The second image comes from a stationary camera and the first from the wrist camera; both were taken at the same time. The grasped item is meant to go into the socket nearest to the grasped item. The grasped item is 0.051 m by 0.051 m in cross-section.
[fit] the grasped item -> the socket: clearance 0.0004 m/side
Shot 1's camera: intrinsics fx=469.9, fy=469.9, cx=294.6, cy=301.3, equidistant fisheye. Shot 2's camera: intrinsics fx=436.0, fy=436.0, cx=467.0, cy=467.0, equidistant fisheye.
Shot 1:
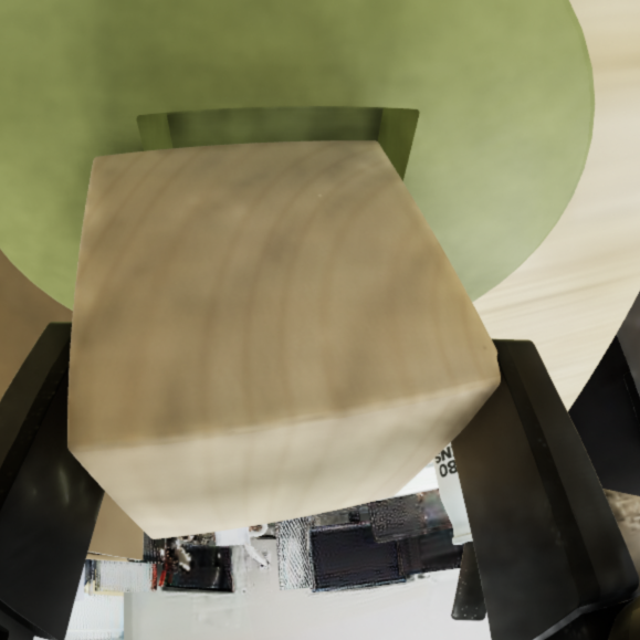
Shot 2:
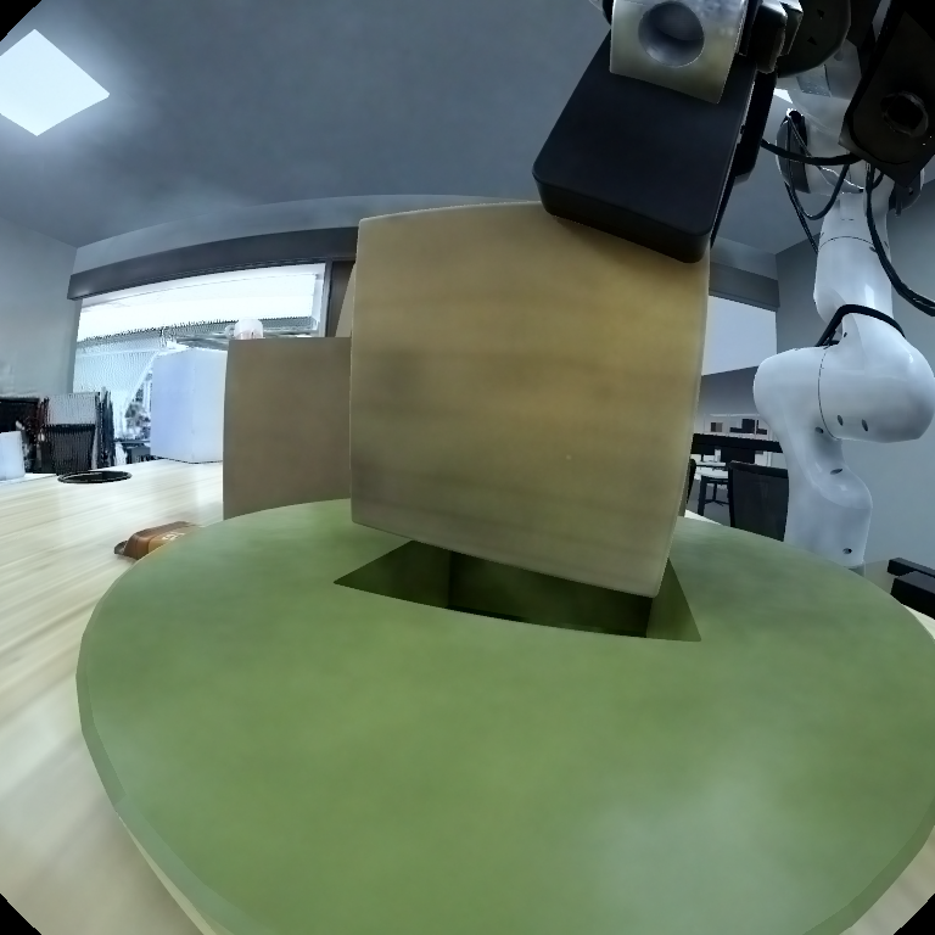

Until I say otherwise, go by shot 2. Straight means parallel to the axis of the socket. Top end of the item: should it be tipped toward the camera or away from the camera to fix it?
away

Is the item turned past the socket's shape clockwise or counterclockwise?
clockwise

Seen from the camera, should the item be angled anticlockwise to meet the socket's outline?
Yes

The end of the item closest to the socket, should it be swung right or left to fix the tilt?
It should be swung right.

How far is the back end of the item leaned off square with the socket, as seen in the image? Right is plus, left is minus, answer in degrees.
2°

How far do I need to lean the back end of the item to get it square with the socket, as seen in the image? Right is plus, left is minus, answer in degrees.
-2°

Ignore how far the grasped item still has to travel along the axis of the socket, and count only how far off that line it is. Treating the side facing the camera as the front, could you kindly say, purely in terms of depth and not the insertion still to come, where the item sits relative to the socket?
Behind it

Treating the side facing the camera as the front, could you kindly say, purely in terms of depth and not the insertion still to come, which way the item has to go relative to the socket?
Toward the front

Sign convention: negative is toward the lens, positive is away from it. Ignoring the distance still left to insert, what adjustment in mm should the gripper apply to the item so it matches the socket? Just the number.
-9.3

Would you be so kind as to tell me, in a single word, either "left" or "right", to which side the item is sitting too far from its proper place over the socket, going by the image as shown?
left
